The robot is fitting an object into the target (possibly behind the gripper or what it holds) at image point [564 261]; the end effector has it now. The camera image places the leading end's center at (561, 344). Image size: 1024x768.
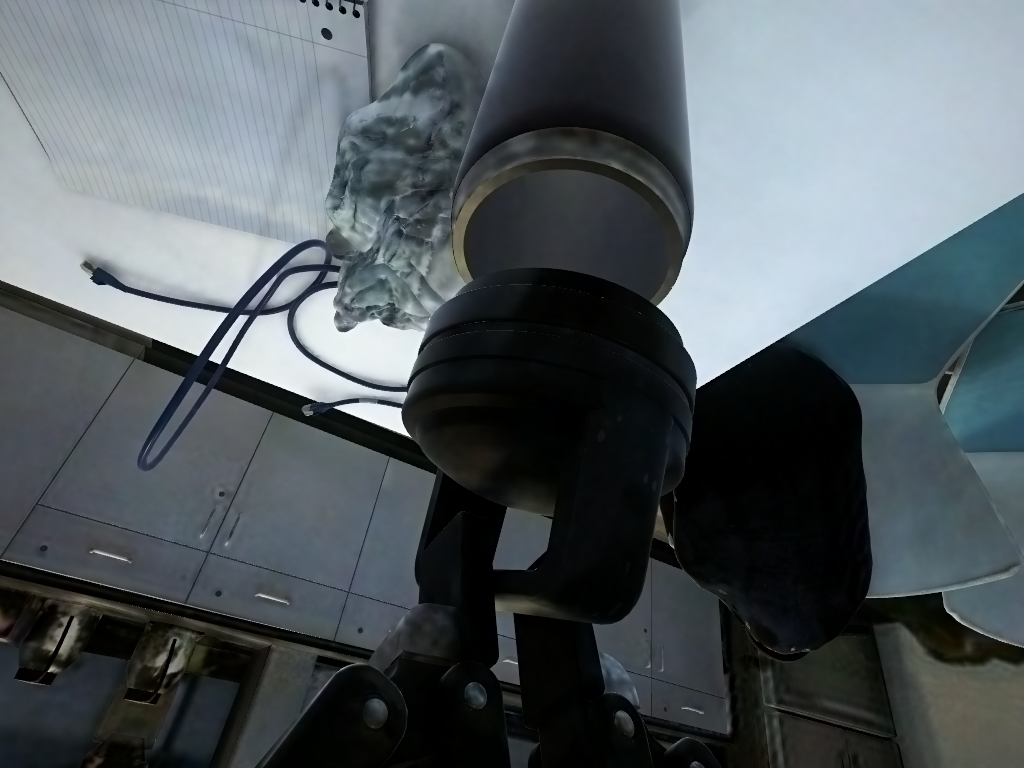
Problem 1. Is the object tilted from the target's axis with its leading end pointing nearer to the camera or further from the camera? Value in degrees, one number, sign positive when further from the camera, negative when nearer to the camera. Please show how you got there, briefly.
If it were straight, the object would be seen about 50° from end-on
It's seen about 59° from end-on
Its tail end leans 59 - 50 = 9° further from the camera, so its leading end points nearer to the camera
So: -9
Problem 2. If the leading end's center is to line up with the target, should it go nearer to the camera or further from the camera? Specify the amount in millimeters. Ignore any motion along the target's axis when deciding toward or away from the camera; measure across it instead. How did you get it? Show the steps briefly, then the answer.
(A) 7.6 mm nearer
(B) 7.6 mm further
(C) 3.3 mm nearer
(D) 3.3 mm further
Leading end at (561, 344), target at (564, 261)
Gap along the axis ≈ 39.5 mm
Pushed straight in, it lands at (572, 254)
Its miss has a component of 7.5 px nearer to the camera
Scale that way ≈ 2.26 px/mm
Offset = 7.5 / 2.26 = 3.3 mm
So: D
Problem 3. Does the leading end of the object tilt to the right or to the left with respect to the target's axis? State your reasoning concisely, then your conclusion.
Leading end at (561, 344)
50 mm back along its center line: (525, 508)
If it were straight, that would be at (543, 501)
The difference has a component of 17.2 px to the left
At about 4.0 px/mm, that's 17.2 / 4.0 = 4.3 mm
Its tail end leans asin(4.3 / 50) = 5° that way, so its leading end points to the right
So: Right
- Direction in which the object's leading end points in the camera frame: [0.23, -0.87, 0.43]
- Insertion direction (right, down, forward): [0.14, -0.81, 0.57]
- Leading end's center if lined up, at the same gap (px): (552, 350)
